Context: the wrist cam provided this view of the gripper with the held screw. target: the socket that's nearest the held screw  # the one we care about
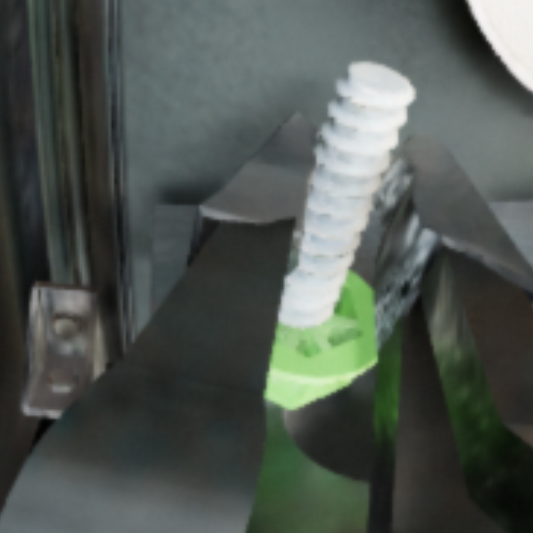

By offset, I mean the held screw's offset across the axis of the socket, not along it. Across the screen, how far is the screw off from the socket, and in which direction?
19.1 mm to the left

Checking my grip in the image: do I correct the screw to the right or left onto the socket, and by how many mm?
Right, 19.1 mm

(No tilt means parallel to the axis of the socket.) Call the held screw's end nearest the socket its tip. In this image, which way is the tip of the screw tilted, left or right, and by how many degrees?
Left, 10 degrees

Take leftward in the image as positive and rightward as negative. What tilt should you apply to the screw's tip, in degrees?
-10°

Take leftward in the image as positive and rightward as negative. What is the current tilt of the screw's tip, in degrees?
10°

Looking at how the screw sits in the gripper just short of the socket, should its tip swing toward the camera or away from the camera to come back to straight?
Its tip should swing 5° toward the camera.

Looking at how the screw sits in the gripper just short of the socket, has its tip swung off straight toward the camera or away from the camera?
Its tip has swung 5° away from the camera.
